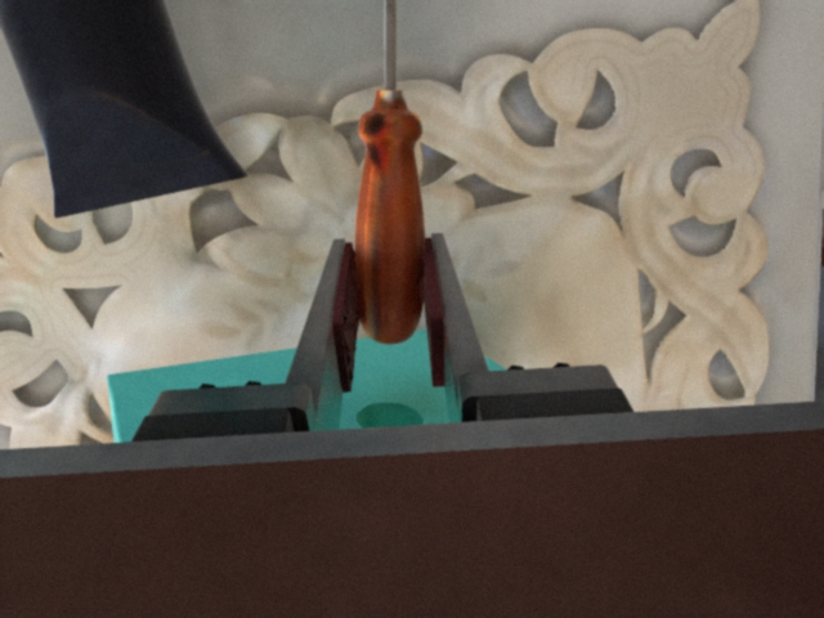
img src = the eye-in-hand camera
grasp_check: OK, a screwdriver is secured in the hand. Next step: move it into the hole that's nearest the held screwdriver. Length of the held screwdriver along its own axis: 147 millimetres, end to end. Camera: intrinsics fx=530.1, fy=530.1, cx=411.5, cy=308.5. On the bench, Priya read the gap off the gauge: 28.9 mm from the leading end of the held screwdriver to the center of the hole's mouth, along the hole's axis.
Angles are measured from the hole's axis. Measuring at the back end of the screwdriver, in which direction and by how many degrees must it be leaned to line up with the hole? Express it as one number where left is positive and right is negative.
-4°
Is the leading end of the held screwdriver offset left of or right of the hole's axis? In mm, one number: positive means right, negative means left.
-2.1
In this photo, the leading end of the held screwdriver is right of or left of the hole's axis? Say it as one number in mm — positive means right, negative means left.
-2.1
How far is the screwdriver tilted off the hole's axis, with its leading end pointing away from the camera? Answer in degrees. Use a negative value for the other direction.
5
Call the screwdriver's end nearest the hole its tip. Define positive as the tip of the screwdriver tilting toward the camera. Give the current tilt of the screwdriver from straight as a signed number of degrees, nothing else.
-5
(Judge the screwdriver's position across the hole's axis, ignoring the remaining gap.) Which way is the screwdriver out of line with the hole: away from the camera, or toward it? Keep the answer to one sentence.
It is out of line toward the camera.
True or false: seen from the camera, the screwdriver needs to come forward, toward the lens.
False
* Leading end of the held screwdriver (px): (390, 339)
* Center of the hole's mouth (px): (390, 418)
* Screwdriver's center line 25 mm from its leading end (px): (390, 260)
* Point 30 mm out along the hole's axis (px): (397, 333)
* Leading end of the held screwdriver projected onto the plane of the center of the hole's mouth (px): (383, 422)
